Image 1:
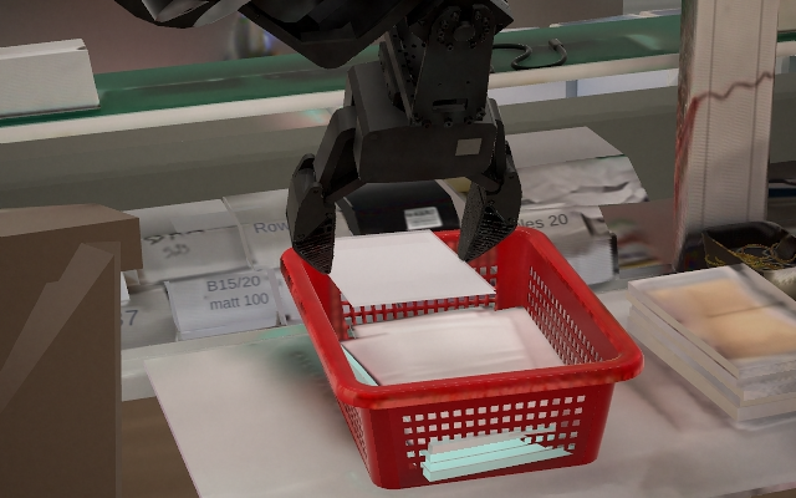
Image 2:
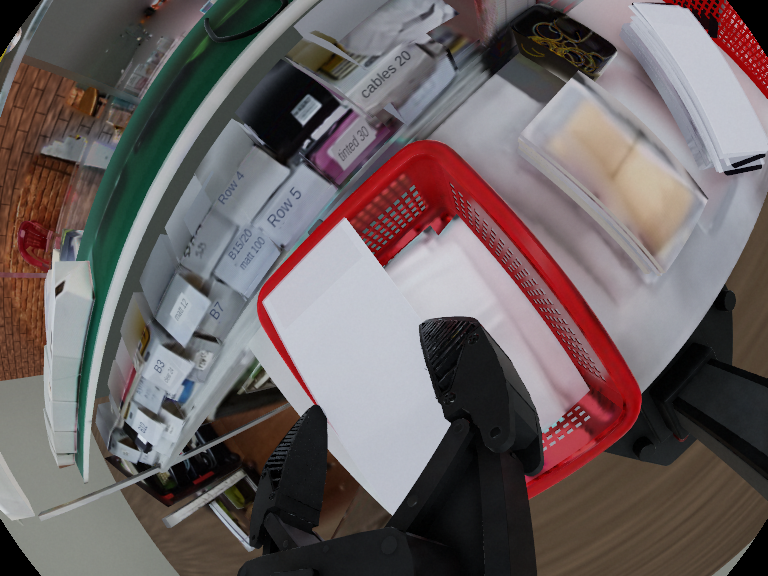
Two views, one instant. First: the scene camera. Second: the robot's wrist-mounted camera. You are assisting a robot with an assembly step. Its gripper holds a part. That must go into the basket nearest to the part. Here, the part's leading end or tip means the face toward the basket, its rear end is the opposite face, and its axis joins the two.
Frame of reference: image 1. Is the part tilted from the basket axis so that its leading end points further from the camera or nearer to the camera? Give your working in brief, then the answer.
If it were straight, the part would be seen about 68° from end-on
It's seen about 76° from end-on
Its rear end leans 76 - 68 = 8° further from the camera, so its leading end points nearer to the camera
Answer: nearer

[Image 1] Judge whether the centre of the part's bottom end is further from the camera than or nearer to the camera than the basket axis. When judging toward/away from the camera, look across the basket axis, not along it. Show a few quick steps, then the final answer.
Image 1: leading end at [394, 266], basket at [451, 301]
Image 2: leading end at [368, 371], basket at [439, 363]
Let g be the gap along the axis, d the offset away from image 1's camera, and s the offset to the right in image 1
s ≈ -36.5 mm
In image 1 it looks 22.8 mm out along the axis: 0.92 g + 0.39 d + 0.01 s = 22.8
In image 2 it looks -32.1 mm across the axis (right is positive): -0.84 d + 0.55 s = -32.1
Solving: g = 19.1 mm, d = 14.3 mm
Answer: further

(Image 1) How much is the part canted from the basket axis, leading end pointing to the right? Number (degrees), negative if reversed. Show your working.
Leading end at [394, 266]
10 mm back along its center line: [393, 251]
If it were straight, that would be at [393, 252]
The difference has a component of 0.3 px to the left
At about 1.56 px/mm, that's 0.3 / 1.56 = 0.2 mm
Its rear end leans asin(0.2 / 10) = 1° that way, so its leading end points to the right
Answer: 1
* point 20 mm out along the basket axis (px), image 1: [451, 272]
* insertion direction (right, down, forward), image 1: [0.02, 0.93, 0.37]
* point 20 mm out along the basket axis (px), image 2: [434, 371]
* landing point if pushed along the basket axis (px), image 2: [379, 364]
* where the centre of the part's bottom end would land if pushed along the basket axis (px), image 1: [394, 293]

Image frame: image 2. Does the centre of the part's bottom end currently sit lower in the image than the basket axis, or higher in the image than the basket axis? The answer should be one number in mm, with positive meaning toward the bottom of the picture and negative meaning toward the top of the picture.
3.4
